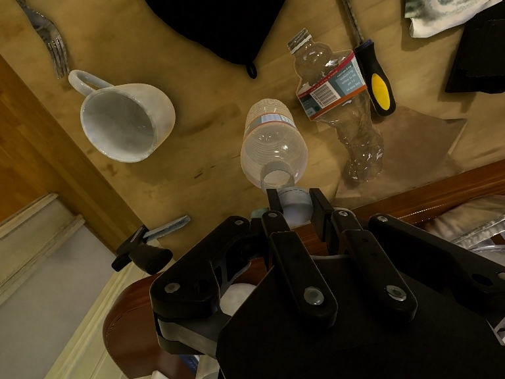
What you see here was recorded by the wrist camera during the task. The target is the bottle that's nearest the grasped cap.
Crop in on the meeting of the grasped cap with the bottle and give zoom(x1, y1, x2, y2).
zoom(250, 140, 350, 240)
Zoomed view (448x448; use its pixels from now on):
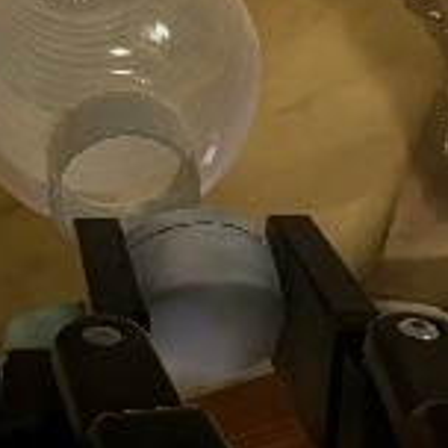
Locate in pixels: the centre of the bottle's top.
(124, 197)
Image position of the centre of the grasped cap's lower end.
(186, 264)
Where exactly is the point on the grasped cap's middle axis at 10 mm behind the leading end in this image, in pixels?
(197, 312)
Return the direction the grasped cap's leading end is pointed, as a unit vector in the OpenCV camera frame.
[-0.05, -0.70, 0.71]
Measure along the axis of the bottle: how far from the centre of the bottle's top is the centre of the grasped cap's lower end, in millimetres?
13.1 mm
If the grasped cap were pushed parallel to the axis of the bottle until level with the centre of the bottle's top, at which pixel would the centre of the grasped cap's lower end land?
(177, 223)
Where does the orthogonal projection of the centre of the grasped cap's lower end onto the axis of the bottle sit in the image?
(130, 237)
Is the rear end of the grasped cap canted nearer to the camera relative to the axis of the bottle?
No
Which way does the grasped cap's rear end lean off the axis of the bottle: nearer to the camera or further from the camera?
Further
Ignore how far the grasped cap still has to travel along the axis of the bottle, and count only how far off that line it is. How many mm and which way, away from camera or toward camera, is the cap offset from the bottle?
7.0 mm away from the camera.
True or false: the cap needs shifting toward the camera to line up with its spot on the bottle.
True
